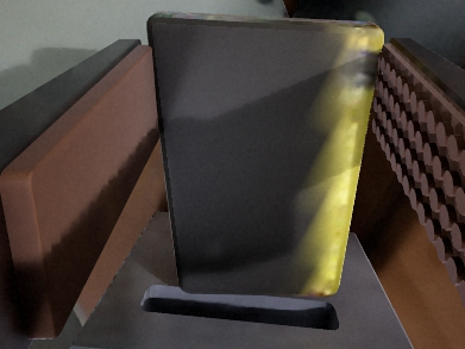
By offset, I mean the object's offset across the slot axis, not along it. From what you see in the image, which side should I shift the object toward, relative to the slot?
The left
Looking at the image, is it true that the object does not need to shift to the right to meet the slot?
Yes
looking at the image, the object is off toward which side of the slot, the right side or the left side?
the right side
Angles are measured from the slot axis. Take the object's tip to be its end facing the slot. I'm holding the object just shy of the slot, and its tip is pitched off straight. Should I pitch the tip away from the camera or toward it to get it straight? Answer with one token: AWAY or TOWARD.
TOWARD
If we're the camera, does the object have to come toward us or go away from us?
toward us
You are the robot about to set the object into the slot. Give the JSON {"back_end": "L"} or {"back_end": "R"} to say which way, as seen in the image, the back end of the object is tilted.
{"back_end": "L"}
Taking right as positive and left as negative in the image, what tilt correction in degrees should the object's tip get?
-4.8°
